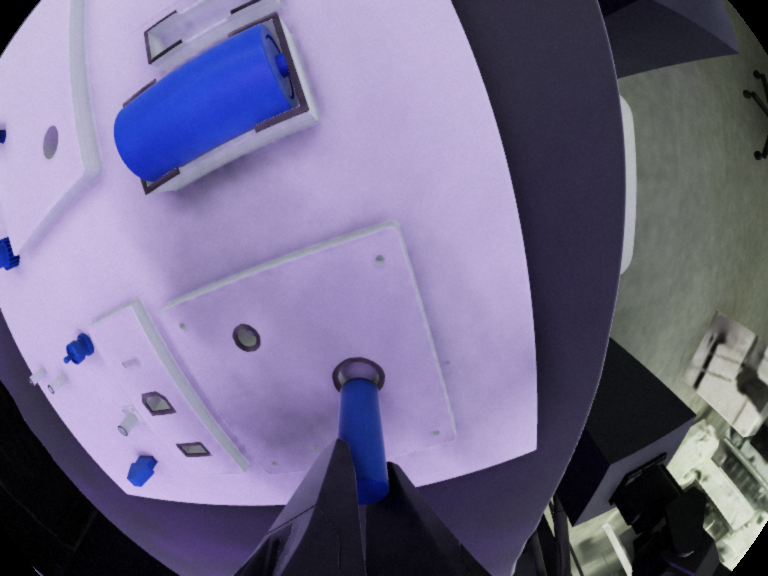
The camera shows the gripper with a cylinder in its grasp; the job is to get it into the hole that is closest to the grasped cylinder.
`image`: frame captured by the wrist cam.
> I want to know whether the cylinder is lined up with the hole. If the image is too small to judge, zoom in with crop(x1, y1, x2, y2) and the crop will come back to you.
crop(240, 320, 440, 520)
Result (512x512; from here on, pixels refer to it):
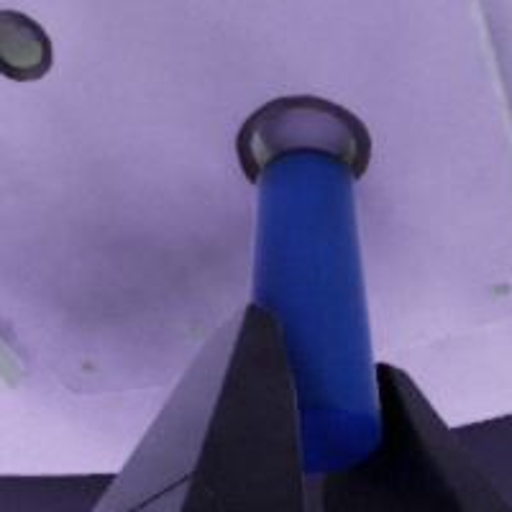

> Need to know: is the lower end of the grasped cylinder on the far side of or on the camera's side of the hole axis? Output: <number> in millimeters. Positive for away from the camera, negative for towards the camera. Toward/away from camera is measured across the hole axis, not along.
5

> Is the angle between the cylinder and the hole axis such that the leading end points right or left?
Left

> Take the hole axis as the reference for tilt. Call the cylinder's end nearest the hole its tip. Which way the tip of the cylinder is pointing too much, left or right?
It points too much to the left.
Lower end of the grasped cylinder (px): (305, 184)
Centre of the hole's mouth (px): (303, 150)
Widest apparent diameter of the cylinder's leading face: 99 px
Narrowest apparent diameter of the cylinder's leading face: 76 px
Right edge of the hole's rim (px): (356, 153)
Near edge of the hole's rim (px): (306, 107)
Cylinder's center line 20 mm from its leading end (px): (307, 269)
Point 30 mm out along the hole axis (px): (296, 284)
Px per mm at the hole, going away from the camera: 4.8
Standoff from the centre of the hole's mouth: 3 mm
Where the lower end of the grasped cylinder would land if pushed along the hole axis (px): (306, 173)
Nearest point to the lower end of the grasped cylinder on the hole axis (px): (303, 162)
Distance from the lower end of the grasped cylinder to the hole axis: 5 mm
